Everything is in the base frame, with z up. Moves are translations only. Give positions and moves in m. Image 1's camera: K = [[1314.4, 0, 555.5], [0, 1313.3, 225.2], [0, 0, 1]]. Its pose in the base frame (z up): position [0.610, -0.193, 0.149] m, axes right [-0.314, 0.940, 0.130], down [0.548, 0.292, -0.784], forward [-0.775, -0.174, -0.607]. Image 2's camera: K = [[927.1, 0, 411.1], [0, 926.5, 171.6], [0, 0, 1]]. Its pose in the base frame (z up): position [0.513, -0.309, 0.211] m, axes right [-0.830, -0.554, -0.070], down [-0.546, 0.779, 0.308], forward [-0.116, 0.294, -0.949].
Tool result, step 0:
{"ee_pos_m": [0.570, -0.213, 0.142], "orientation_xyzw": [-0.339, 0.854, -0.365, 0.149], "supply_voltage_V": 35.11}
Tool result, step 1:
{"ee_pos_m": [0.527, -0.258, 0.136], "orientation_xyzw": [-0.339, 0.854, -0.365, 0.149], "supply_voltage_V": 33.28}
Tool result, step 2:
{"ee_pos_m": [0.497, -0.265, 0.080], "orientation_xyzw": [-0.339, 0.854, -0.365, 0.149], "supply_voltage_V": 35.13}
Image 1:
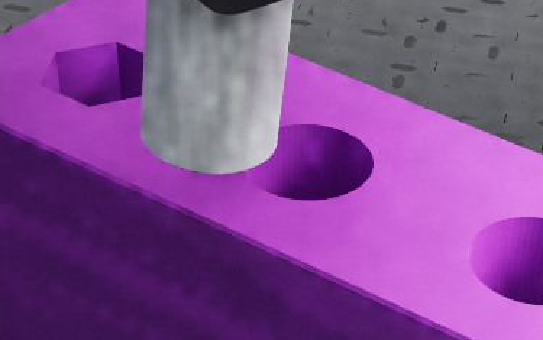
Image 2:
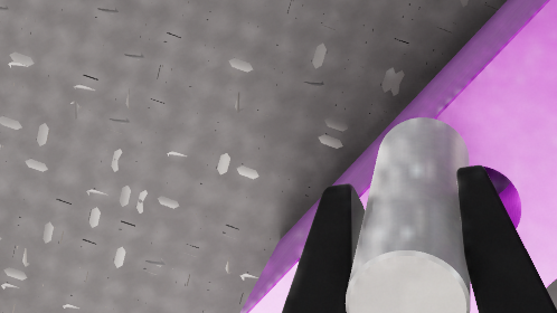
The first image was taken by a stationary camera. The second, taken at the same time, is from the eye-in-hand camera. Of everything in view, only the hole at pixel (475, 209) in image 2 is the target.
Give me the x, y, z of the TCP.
[0.497, -0.265, 0.080]
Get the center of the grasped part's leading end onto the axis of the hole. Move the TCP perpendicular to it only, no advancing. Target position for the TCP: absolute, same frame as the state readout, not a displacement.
[0.482, -0.259, 0.080]
